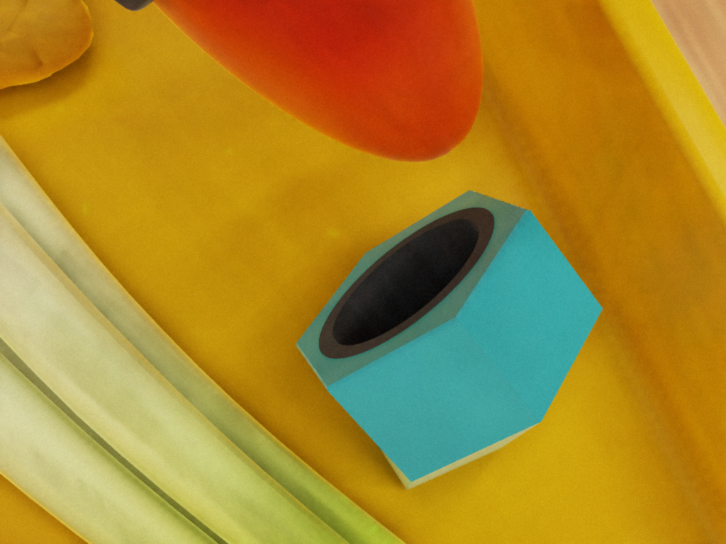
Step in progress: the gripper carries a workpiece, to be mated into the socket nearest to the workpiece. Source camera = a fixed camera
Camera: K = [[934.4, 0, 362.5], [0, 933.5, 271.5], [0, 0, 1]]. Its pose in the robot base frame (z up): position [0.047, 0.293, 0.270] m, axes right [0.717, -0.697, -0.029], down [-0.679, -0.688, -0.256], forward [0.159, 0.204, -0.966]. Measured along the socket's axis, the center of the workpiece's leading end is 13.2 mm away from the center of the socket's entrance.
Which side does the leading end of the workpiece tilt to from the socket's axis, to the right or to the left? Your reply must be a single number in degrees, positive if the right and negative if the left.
-1
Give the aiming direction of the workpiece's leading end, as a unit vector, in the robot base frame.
[0.00, -0.82, -0.57]
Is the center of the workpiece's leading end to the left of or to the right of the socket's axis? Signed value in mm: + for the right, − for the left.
24.3
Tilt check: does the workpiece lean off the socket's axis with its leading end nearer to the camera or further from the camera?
Further
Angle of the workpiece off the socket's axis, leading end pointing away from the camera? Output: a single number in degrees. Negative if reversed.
3
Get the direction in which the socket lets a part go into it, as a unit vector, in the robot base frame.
[0.00, -0.85, -0.53]
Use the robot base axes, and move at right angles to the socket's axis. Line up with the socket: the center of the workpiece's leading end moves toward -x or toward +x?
-x
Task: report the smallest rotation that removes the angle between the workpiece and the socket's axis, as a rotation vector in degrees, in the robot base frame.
[-3, 0, 0]
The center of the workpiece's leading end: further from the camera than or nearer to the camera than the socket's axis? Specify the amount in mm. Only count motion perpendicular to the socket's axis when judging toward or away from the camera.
Further, 8.4 mm
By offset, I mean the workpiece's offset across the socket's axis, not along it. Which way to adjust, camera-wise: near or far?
Near.
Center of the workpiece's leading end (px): (451, 147)
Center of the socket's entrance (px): (403, 280)
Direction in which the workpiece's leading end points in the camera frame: [0.59, 0.71, 0.39]
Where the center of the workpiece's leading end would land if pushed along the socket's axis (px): (488, 195)
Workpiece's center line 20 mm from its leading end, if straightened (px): (393, 69)
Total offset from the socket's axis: 25.7 mm
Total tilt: 3°
